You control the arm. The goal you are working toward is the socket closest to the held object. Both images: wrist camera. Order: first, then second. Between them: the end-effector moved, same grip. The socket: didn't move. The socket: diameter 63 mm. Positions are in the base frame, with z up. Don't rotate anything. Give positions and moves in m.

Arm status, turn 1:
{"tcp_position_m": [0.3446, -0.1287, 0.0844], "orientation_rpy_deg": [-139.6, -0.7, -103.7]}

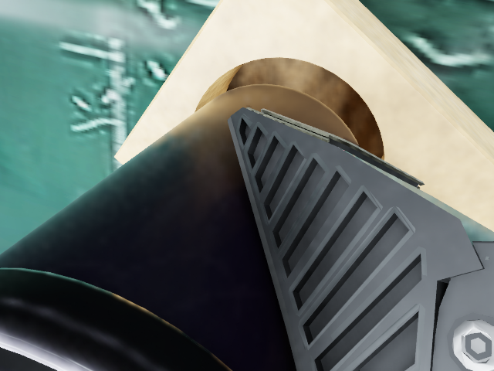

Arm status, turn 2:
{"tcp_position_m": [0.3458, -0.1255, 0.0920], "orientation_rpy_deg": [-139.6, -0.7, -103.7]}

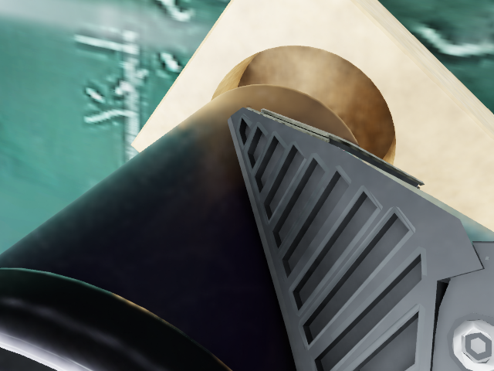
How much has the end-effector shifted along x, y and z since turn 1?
[0.0012, 0.0032, 0.0076]
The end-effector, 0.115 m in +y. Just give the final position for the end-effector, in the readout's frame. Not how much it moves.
[0.3458, -0.0105, 0.0920]
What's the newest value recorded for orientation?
[-139.6, -0.7, -103.7]
